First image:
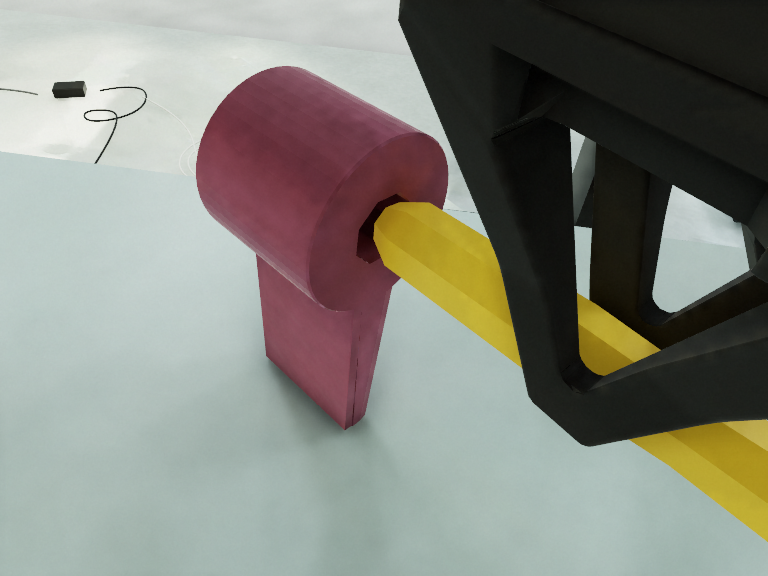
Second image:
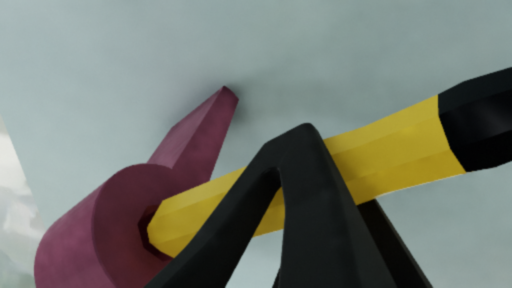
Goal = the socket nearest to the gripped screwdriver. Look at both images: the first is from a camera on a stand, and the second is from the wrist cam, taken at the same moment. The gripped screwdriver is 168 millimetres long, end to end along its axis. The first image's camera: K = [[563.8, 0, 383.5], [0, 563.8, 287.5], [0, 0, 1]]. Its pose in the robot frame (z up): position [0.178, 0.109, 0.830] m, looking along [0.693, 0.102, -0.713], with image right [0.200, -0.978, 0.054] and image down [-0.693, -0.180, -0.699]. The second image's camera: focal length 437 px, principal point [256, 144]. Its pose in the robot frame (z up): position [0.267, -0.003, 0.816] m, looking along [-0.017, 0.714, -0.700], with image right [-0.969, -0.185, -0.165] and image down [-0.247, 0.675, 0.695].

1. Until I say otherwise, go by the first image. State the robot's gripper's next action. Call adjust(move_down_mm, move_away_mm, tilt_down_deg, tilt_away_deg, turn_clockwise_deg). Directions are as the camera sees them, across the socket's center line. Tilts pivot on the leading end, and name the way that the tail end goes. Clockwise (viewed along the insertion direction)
adjust(1.9, 0.4, -1, 7, 0)
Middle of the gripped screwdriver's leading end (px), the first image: [390, 224]
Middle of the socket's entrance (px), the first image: [384, 228]
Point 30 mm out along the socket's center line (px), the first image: [479, 292]
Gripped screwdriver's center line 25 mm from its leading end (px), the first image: [464, 273]
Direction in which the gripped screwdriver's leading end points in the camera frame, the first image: [-0.65, -0.51, 0.56]
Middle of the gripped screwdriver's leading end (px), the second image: [162, 232]
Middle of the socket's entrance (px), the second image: [164, 231]
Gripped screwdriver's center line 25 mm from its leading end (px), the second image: [213, 215]
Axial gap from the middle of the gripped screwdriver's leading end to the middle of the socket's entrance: 1.0 mm
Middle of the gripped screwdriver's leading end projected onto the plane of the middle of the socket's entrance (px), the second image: [160, 233]
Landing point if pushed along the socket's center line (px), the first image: [388, 222]

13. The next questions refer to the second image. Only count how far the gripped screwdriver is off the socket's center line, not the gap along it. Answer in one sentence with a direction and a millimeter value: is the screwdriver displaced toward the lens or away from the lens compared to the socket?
It is displaced 1.9 mm toward the lens.
